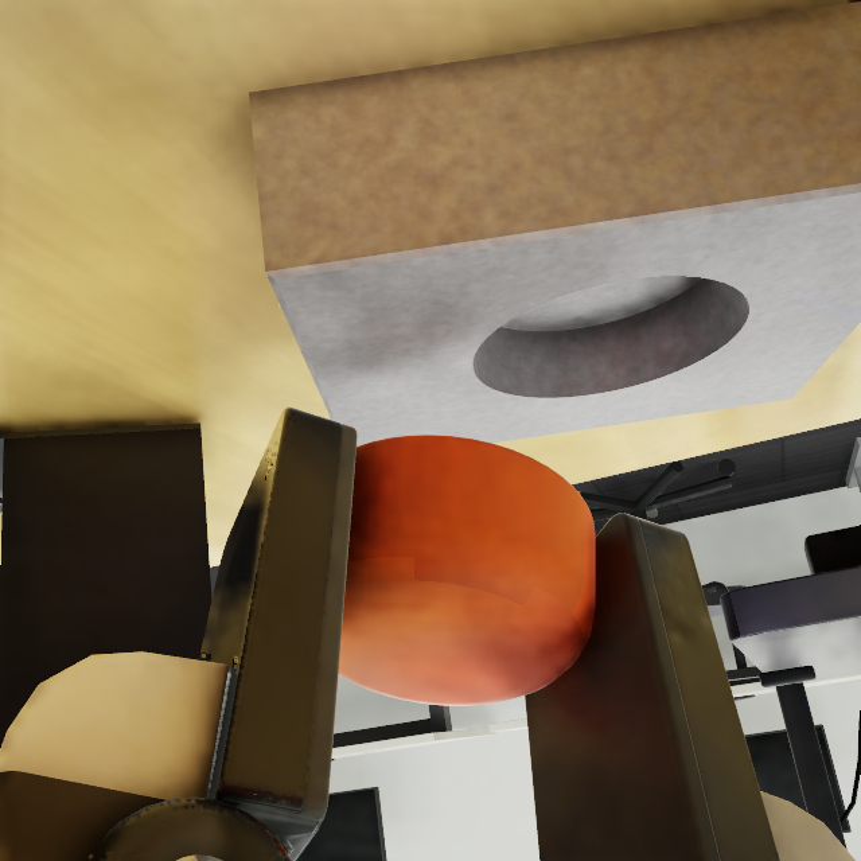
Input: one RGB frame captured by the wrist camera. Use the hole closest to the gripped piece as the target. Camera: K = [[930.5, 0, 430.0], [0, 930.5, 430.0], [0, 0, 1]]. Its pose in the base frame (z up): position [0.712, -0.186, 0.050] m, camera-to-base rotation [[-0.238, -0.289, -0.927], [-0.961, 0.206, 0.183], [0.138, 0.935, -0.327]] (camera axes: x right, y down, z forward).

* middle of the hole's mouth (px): [608, 345]
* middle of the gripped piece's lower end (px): [447, 522]
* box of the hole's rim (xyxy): [472, 276, 749, 397]
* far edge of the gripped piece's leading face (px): [462, 595]
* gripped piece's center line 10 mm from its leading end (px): [436, 610]
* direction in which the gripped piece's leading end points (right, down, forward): [0.11, -0.77, 0.62]
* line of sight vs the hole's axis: 68 deg
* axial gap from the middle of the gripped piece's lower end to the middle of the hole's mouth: 1.89 cm
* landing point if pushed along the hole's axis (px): [421, 353]
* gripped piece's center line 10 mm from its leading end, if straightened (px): [461, 621]
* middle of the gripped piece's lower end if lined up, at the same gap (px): [644, 505]
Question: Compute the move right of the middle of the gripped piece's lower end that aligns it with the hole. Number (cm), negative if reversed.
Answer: 2.04
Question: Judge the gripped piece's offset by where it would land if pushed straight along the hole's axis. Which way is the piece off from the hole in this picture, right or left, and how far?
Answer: Left, 20.4 mm
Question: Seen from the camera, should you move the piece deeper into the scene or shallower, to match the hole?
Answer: Deeper
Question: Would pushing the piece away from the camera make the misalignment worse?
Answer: No
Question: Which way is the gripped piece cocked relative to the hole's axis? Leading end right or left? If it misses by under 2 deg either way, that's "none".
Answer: right
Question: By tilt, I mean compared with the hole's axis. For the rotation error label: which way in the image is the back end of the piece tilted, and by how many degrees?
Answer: Left, 10°
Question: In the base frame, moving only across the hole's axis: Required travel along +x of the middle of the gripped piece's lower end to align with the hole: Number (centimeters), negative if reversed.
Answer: -0.93
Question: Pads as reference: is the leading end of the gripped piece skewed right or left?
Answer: right
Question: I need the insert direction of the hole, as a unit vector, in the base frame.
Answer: [0.00, 0.00, -1.00]
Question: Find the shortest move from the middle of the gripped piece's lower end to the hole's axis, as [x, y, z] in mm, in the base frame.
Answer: [-9.3, -19.7, 0.0]
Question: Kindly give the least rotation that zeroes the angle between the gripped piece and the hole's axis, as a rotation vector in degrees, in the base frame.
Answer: [9, -22, 0]
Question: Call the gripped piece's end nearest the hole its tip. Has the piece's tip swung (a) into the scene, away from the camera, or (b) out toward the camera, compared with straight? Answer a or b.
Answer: a
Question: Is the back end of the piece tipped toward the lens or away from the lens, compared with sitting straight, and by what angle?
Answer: Toward the lens, 22°
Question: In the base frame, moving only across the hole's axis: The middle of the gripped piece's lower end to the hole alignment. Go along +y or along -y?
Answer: -y
